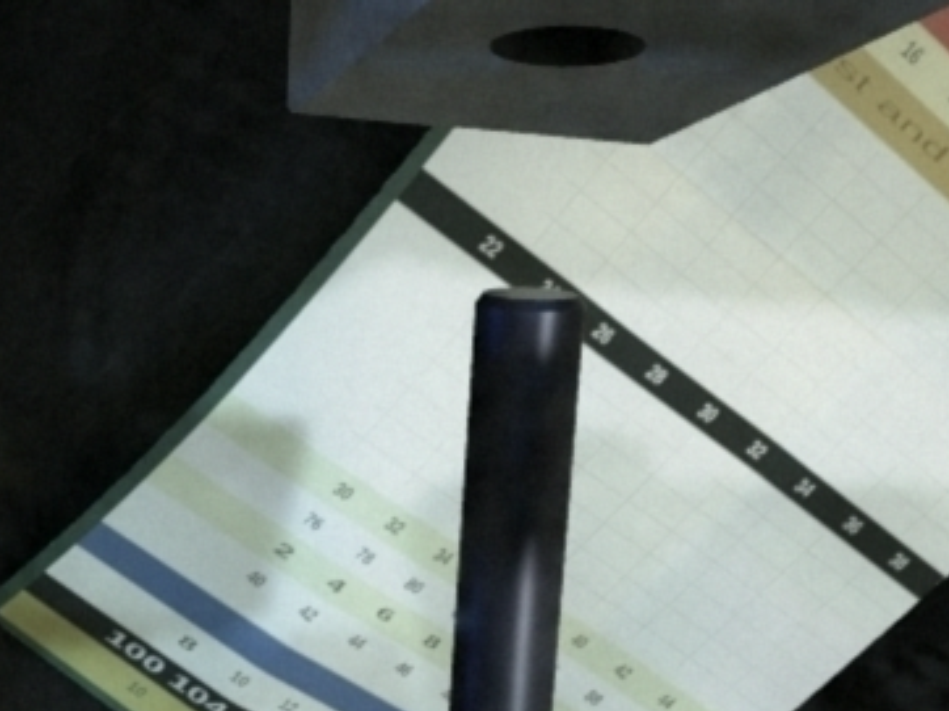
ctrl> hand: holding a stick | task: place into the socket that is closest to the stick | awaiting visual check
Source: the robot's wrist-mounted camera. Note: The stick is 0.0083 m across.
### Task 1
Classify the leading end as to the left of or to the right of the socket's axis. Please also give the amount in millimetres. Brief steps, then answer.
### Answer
Leading end at (530, 293), socket at (567, 47)
Gap along the axis ≈ 15.8 mm
Pushed straight in, it lands at (541, 77)
Its miss has a component of 24.2 px left
Scale that way ≈ 14.04 px/mm
Offset = 24.2 / 14.04 = 1.7 mm
So: Left, 1.7 mm
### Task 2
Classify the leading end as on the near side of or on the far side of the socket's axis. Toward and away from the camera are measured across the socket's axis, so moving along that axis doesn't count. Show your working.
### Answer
Leading end at (530, 293), socket at (567, 47)
Gap along the axis ≈ 15.8 mm
Pushed straight in, it lands at (541, 77)
Its miss has a component of 30.4 px to the far side
Scale that way ≈ 3.56 px/mm
Offset = 30.4 / 3.56 = 8.5 mm
So: Far side
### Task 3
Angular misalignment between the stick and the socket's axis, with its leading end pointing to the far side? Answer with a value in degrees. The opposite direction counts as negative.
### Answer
-15
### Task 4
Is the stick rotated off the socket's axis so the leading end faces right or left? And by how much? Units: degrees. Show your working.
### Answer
Leading end at (530, 293)
30 mm back along its center line: (503, 675)
If it were straight, that would be at (511, 693)
The difference has a component of 9.8 px left
At about 12.97 px/mm, that's 9.8 / 12.97 = 0.8 mm
Its tail end leans asin(0.8 / 30) = 2° that way, so its leading end points right
So: Right, 2°
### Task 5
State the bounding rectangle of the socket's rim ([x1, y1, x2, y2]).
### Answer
[488, 25, 646, 66]
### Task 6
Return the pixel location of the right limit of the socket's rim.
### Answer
(646, 46)
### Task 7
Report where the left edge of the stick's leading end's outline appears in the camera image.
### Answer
(475, 290)
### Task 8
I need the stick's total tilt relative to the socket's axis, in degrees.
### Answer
15°
